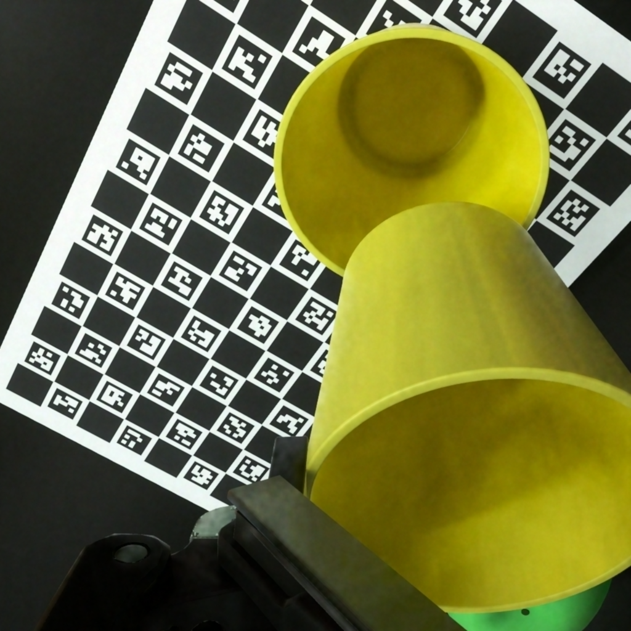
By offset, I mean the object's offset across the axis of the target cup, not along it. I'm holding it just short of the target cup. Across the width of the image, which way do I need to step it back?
To the left.

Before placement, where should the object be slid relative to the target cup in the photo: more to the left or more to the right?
It should be slid more to the left.

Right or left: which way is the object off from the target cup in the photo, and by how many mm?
Right, 9 mm

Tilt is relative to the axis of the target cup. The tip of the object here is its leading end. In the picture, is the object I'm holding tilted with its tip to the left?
Yes

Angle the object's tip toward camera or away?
away

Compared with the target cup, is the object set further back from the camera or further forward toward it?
Further back

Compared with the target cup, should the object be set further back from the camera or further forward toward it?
Further forward
